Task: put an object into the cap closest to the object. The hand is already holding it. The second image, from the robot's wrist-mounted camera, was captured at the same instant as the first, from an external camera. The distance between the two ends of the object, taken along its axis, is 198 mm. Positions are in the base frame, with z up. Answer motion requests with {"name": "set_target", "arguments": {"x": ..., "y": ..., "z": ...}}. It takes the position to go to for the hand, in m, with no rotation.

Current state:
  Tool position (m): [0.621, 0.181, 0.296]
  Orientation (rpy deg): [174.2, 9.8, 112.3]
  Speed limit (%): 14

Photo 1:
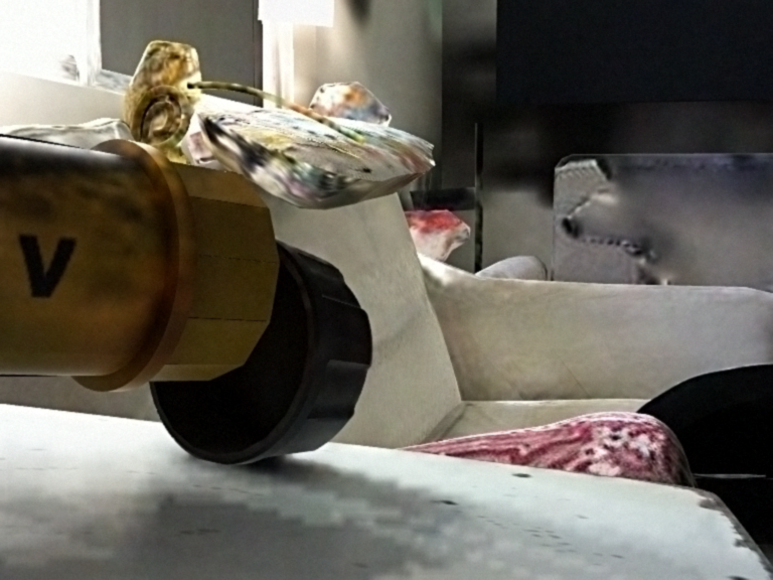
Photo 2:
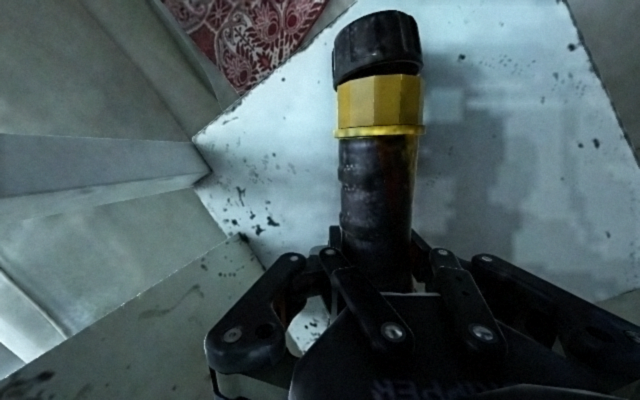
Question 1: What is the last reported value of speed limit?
14%
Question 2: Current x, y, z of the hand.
[0.621, 0.181, 0.296]
